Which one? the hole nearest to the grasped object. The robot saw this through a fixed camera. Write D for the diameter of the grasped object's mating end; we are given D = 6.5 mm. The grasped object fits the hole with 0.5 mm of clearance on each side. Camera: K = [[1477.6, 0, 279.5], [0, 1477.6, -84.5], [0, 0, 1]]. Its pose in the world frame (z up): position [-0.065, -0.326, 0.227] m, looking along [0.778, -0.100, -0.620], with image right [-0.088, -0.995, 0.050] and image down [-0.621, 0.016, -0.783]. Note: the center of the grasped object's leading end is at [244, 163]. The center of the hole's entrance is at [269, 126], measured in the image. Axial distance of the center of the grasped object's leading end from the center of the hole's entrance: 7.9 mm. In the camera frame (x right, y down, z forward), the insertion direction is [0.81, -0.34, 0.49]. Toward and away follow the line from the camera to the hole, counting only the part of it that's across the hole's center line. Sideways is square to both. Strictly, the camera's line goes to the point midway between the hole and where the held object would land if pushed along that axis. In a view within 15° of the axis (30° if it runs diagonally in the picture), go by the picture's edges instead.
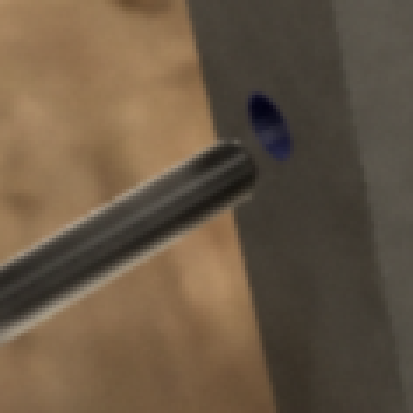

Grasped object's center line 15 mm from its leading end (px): [123, 233]
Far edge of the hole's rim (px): [256, 133]
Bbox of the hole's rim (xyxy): [249, 94, 290, 157]
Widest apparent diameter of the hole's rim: 70 px
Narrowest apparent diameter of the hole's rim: 30 px
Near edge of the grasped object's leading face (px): [255, 157]
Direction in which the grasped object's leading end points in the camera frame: [0.79, -0.39, 0.48]
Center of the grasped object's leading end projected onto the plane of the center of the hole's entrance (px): [304, 132]
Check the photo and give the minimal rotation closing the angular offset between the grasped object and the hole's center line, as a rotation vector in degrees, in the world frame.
[2, 1, -2]
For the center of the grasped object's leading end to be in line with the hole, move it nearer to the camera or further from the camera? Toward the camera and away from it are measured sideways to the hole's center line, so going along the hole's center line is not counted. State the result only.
Further
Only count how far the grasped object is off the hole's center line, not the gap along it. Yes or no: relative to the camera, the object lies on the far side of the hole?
No
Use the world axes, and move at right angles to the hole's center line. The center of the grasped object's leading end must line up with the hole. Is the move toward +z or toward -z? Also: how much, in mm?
4.3 mm -z
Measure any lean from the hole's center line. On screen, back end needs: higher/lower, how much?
Higher, 3°
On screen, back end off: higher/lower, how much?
Lower, 3°
